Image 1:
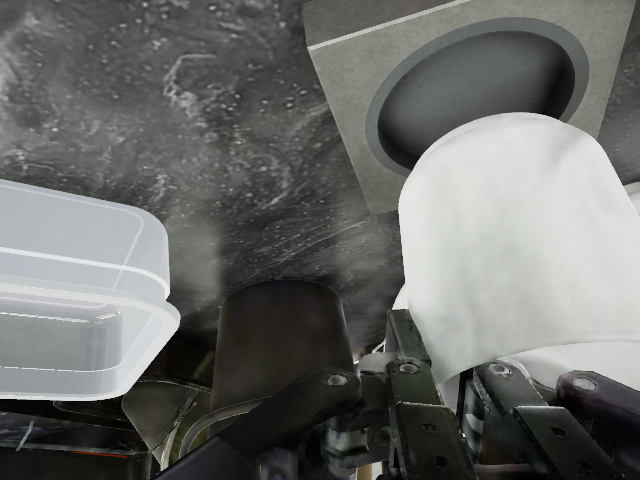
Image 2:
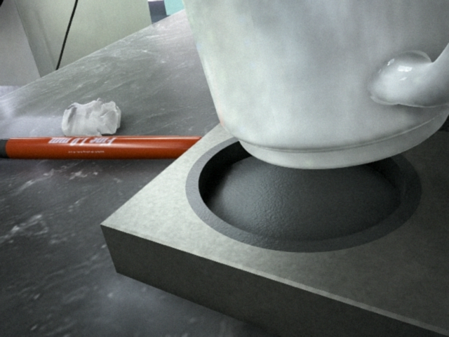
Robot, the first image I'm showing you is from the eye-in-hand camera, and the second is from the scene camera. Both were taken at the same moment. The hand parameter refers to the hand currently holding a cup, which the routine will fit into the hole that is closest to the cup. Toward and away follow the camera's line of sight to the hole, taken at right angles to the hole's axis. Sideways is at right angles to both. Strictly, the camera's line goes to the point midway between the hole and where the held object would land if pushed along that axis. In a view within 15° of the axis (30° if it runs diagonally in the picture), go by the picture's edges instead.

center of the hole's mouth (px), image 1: [472, 114]
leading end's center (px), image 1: [493, 178]
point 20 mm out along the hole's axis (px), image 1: [486, 152]
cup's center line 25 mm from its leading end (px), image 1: [507, 227]
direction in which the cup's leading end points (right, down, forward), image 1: [0.01, -0.79, 0.62]
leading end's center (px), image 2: [335, 118]
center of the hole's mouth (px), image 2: [296, 172]
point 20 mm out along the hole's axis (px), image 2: [296, 125]
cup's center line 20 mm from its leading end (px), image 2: [327, 61]
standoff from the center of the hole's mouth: 24 mm
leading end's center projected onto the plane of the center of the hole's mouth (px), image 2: [331, 176]
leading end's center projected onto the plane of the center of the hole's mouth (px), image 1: [478, 134]
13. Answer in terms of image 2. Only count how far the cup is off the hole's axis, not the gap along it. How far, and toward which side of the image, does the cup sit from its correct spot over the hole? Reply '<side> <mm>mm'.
right 13mm
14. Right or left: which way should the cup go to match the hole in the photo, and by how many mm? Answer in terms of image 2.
Left, 13 mm
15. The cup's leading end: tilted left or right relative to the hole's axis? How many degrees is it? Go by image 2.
right, 9°
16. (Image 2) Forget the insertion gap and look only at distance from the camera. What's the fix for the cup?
Move it away from the camera.
